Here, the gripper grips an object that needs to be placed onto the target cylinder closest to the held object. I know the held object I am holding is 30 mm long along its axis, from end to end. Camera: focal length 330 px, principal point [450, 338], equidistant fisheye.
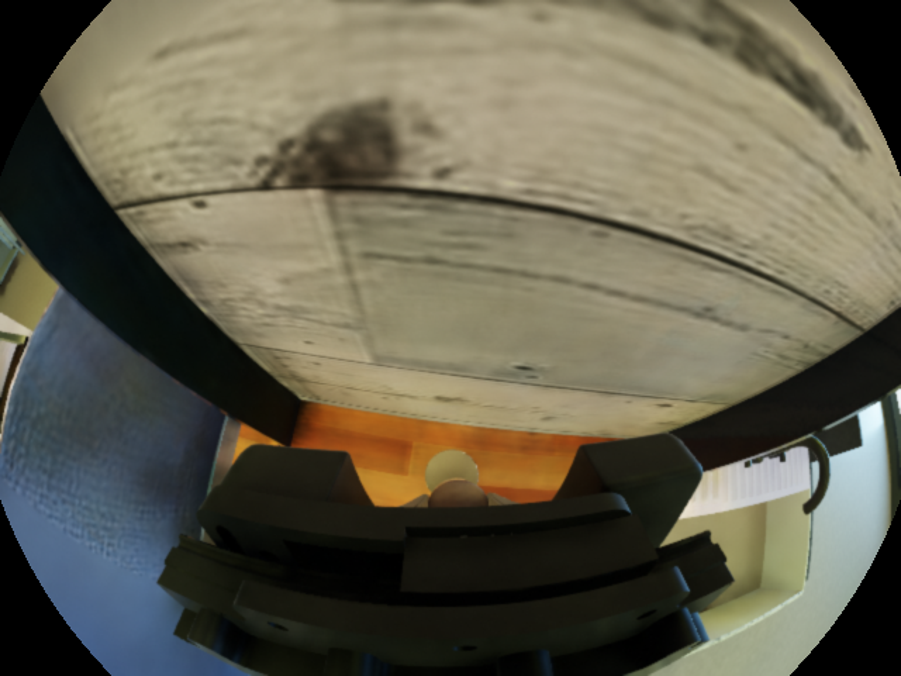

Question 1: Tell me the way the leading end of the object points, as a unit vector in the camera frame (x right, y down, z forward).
[-0.02, 0.39, 0.92]

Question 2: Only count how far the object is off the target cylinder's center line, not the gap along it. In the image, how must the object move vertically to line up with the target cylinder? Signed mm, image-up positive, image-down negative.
+16.0 mm

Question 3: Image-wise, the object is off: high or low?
Low

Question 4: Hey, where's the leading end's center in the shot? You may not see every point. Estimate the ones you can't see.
[456, 504]

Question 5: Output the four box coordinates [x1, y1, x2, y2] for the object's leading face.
[429, 478, 483, 529]

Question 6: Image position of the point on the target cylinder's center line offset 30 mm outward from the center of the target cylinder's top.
[455, 473]

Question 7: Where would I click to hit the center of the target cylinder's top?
[451, 475]

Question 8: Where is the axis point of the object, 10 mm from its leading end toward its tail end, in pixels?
[457, 506]

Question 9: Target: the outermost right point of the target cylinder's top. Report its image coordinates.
[478, 475]

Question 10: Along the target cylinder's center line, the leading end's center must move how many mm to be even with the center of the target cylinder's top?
Hard to tell when looking along the axis: roughly 0 to 11 mm. A side view would help.

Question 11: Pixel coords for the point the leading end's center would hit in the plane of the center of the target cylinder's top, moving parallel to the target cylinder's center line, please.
[456, 504]

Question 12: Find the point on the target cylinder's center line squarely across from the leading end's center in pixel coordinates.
[452, 475]

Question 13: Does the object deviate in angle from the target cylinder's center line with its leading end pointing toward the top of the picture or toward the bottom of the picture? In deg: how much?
Up, 3°

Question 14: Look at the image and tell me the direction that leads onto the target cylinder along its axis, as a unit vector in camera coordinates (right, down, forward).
[-0.06, 0.44, 0.90]

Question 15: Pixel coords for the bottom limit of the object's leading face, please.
[456, 529]

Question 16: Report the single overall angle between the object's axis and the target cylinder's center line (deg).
4°
